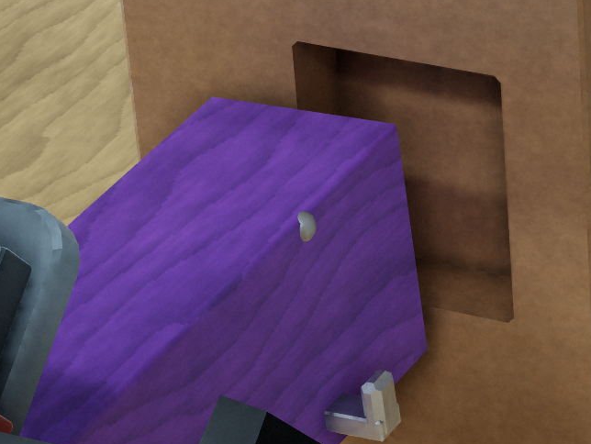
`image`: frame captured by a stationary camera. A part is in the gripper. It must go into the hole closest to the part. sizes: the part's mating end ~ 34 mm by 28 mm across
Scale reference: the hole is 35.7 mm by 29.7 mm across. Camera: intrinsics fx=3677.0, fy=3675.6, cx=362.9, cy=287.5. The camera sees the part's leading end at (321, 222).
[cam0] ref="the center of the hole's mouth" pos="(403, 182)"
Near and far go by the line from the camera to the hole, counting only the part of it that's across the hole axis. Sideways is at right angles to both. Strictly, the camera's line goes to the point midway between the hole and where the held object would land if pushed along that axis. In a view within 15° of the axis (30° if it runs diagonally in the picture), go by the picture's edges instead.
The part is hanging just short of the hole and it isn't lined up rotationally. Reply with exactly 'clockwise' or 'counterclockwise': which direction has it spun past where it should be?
counterclockwise
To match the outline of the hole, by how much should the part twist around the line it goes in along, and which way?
Clockwise, 3°.
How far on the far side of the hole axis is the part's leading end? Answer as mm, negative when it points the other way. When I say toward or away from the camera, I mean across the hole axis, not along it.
10.9
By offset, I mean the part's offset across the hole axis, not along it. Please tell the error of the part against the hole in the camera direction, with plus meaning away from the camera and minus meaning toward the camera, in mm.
+10.9 mm
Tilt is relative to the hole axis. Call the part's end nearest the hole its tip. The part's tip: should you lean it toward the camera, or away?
away
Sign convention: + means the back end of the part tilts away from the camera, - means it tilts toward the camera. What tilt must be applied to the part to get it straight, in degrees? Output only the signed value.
-2
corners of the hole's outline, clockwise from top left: (291, 40), (500, 76), (514, 324), (312, 282)
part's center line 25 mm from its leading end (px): (222, 319)
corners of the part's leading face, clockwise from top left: (210, 93), (399, 121), (431, 351), (247, 317)
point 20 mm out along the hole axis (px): (329, 255)
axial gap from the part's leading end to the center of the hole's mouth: 4.5 mm
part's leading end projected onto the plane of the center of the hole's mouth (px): (337, 206)
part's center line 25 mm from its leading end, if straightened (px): (224, 314)
